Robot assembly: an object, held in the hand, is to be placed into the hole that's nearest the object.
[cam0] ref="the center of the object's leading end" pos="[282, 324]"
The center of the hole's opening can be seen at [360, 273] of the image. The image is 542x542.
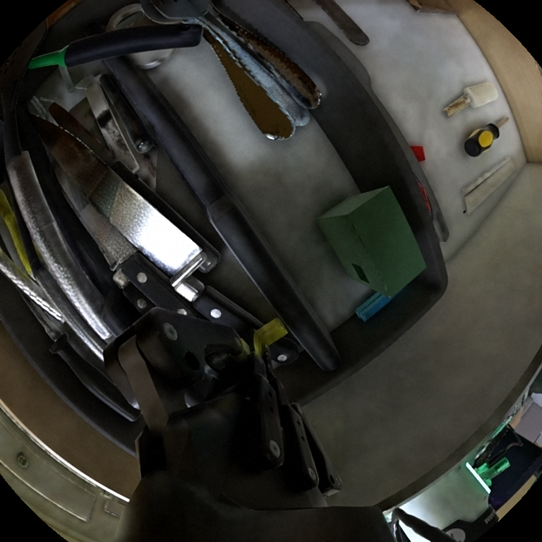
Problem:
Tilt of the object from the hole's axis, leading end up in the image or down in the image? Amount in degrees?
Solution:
down, 1°

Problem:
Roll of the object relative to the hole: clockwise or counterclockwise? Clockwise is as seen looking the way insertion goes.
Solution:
clockwise

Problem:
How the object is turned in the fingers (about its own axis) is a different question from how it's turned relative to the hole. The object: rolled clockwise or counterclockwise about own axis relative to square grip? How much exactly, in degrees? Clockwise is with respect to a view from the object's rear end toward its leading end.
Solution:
Hard to tell from this view: probably between 42° clockwise and 10° clockwise. A closer look or another angle would help.

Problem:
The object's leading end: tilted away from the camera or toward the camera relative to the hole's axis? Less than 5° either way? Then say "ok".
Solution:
ok

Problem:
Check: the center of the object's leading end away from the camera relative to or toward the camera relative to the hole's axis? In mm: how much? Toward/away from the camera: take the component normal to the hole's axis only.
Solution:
Unclear from this view: probably between 4 mm toward and 7 mm away. I'd look again from closer, or from another side.

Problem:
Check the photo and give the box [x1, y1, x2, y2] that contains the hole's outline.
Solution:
[351, 262, 370, 284]

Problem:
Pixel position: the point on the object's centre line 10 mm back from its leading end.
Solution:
[270, 332]

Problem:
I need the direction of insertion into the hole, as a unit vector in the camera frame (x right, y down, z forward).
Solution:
[0.82, -0.57, -0.02]

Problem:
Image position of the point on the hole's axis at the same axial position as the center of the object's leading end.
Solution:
[284, 327]

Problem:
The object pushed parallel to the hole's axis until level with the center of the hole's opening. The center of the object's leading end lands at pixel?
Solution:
[358, 271]

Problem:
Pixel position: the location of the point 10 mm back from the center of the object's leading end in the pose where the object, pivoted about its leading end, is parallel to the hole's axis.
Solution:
[270, 332]
